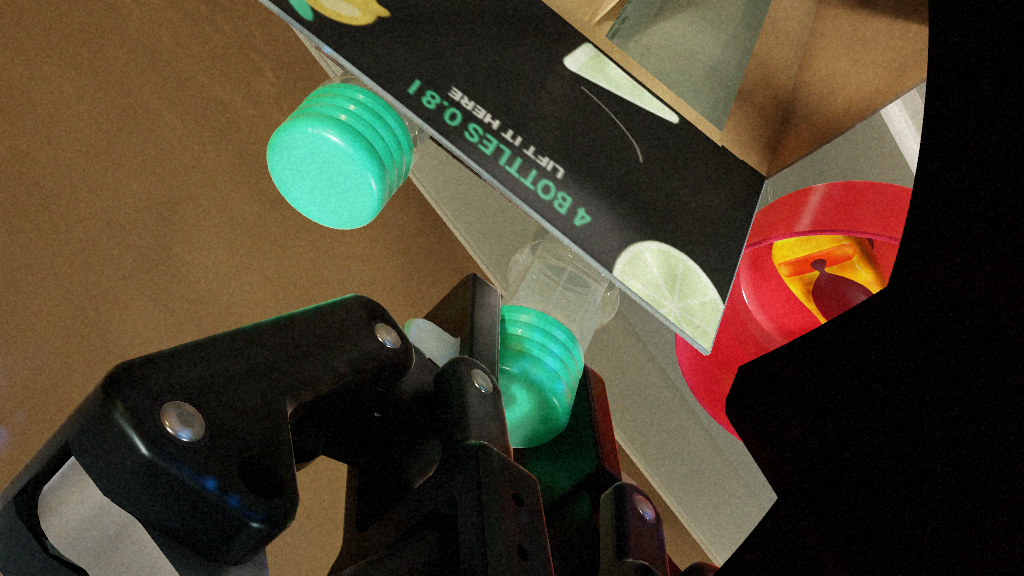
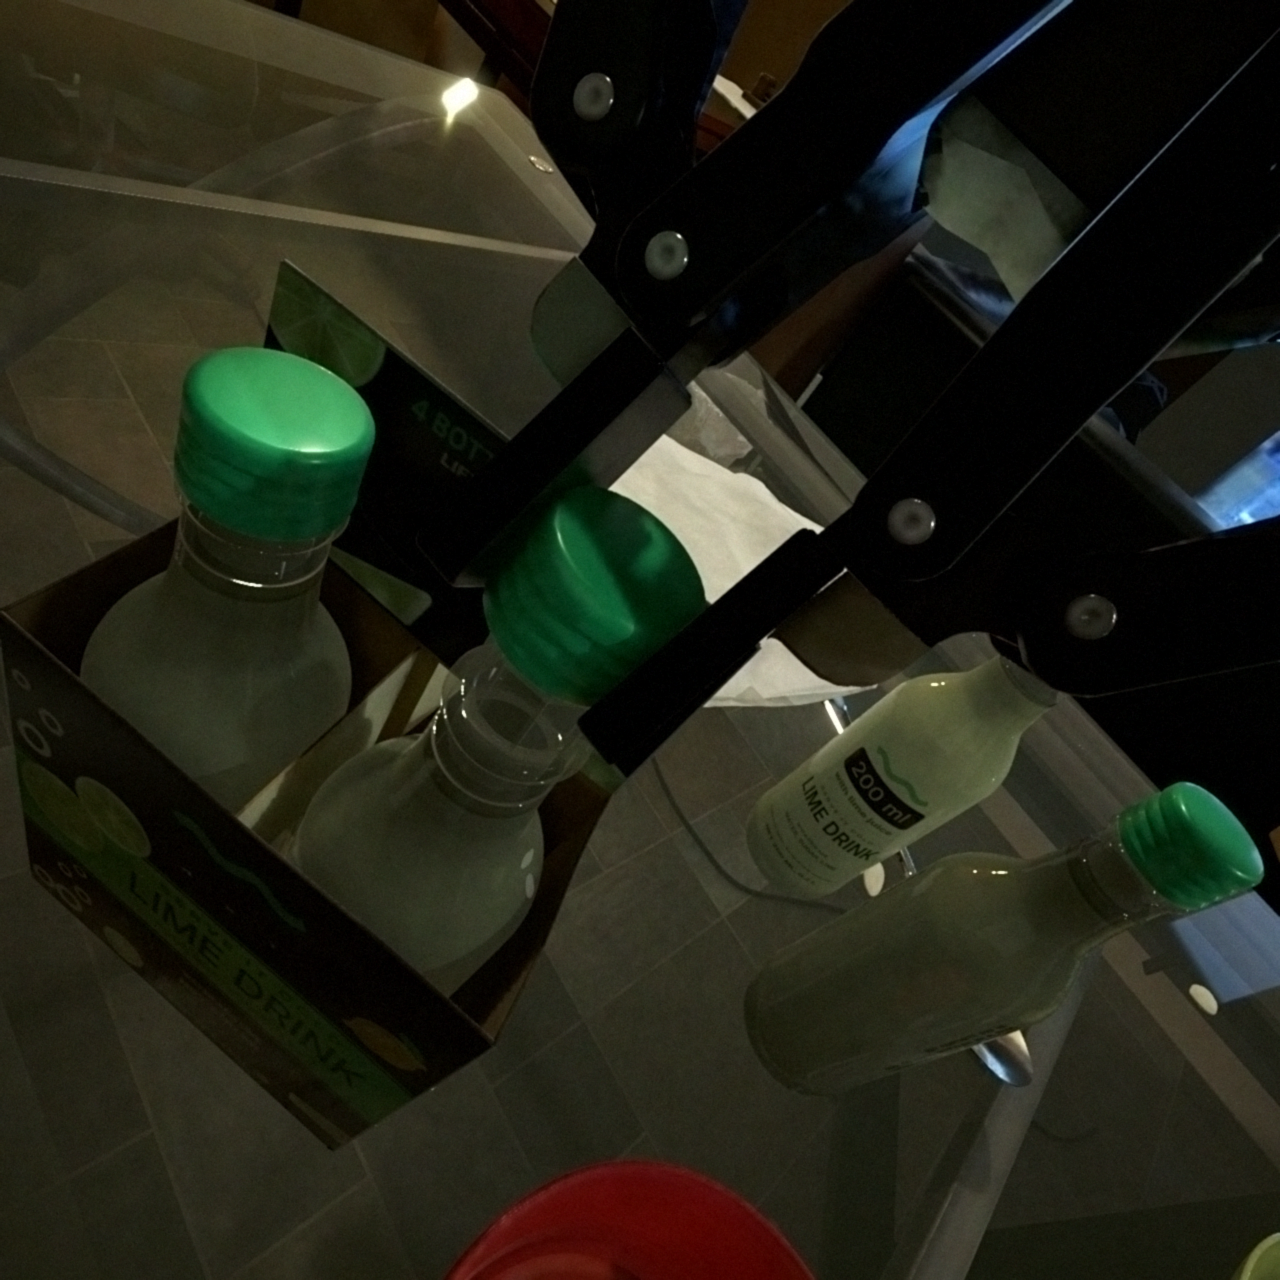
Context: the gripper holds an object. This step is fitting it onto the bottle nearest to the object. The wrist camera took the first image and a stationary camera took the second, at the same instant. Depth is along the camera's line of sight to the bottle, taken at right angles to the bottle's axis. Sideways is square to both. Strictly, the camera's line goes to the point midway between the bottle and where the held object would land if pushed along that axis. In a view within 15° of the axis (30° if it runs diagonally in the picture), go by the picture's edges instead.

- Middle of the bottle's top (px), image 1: (537, 336)
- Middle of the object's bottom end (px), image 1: (523, 347)
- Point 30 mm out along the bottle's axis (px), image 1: (482, 445)
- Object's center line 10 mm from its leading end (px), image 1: (511, 383)
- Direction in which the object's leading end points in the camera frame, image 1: [0.25, -0.68, 0.69]
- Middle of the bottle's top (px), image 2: (563, 651)
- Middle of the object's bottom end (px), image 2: (564, 630)
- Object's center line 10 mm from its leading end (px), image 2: (603, 588)
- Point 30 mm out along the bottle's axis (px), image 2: (666, 502)
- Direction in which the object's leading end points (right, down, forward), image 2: [-0.58, 0.56, 0.60]
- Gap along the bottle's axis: 4.1 mm
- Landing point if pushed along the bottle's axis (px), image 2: (552, 647)
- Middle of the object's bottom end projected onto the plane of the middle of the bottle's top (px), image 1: (530, 334)
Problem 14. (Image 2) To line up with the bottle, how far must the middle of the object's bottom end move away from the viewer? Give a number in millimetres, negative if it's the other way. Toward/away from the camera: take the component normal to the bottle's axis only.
0.6
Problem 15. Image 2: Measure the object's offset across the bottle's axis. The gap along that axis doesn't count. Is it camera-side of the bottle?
Yes.
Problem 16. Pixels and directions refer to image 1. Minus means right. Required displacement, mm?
-1.6 mm
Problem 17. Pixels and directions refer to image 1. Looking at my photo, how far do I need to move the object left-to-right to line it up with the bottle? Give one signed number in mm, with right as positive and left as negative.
+1.6 mm
